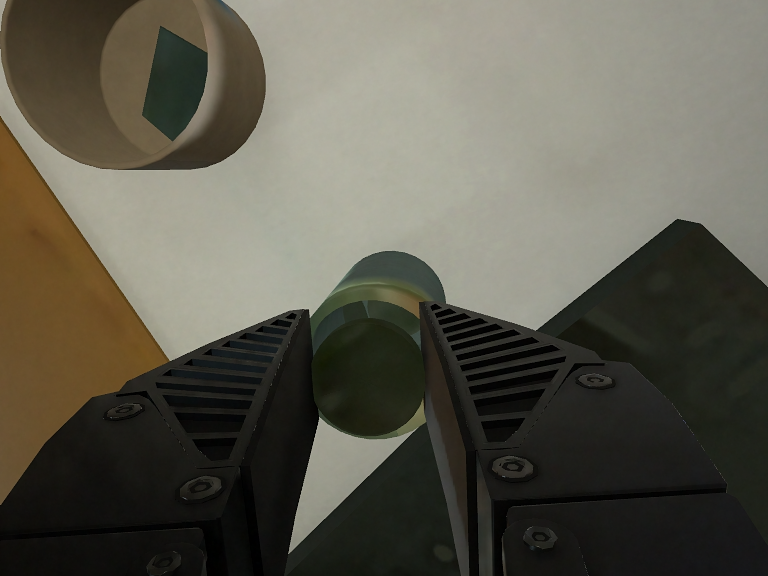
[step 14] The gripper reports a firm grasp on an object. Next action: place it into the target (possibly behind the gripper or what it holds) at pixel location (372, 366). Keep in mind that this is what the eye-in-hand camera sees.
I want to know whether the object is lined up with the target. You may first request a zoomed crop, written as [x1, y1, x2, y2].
[280, 190, 550, 460]
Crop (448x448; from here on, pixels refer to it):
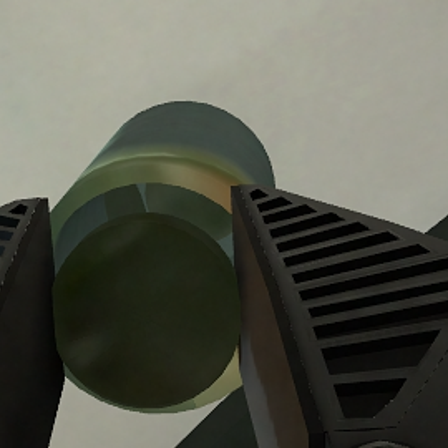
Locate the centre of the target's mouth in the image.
(153, 293)
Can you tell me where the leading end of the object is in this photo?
(149, 302)
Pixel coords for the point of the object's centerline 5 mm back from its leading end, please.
(145, 313)
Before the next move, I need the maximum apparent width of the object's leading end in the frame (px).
185
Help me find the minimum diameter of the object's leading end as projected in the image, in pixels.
176
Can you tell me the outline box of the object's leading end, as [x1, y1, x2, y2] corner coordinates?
[58, 211, 242, 390]
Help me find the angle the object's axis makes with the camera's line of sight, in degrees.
19
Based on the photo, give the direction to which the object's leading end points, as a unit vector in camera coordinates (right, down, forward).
[0.10, -0.15, 0.98]
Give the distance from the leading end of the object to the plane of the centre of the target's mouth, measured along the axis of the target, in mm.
4
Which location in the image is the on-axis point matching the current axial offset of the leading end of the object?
(149, 304)
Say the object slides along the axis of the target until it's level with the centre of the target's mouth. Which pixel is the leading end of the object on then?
(153, 292)
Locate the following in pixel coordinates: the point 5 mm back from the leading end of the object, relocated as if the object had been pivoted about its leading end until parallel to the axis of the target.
(145, 315)
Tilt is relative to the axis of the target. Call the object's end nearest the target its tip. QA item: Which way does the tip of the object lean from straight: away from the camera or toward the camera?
The tip leans 2° away from the camera.
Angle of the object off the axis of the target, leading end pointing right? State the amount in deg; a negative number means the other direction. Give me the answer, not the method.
+2
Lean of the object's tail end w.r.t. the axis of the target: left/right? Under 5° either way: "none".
none
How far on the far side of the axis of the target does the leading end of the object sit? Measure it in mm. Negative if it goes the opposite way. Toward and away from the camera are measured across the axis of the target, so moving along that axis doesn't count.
0
